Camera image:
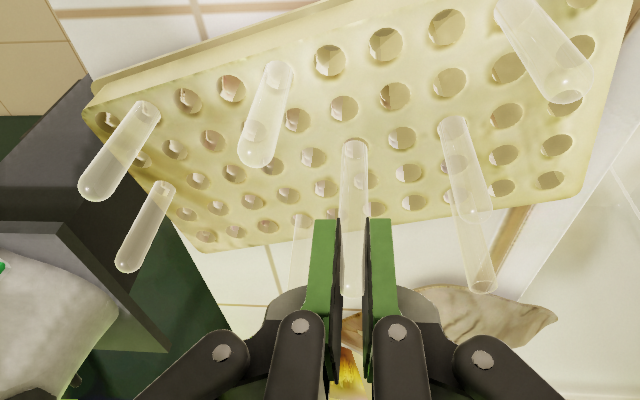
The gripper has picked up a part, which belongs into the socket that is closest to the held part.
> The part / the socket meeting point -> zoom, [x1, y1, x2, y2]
[300, 110, 440, 250]
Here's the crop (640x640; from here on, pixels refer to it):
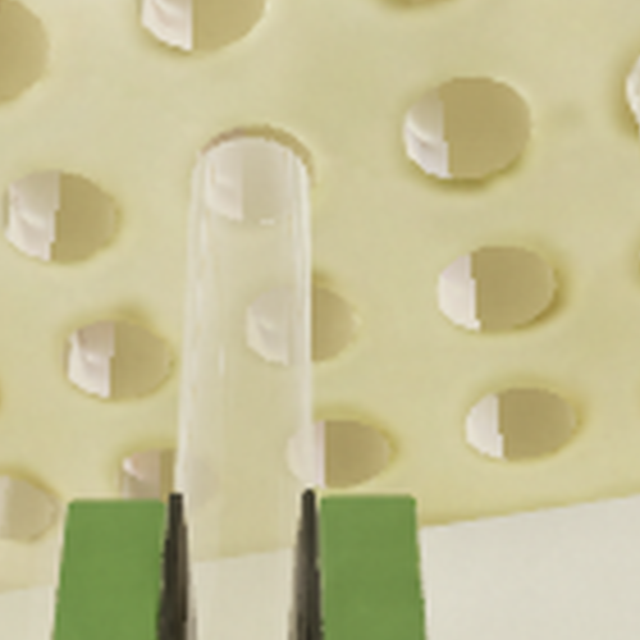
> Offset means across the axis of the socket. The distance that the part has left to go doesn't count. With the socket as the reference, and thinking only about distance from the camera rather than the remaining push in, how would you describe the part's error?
Closer to the camera than the target
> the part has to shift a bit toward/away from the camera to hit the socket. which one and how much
away, 1.9 mm
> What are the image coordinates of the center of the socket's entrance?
(253, 174)
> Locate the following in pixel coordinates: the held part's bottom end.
(249, 180)
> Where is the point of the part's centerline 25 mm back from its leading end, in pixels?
(246, 365)
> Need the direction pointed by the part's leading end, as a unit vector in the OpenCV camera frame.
[0.07, -0.74, 0.67]
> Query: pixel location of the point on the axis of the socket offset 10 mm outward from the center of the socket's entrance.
(253, 241)
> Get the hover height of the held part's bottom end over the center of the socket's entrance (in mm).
3.4
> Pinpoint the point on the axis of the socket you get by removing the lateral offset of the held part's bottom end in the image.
(253, 196)
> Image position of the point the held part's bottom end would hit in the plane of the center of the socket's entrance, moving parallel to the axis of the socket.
(250, 158)
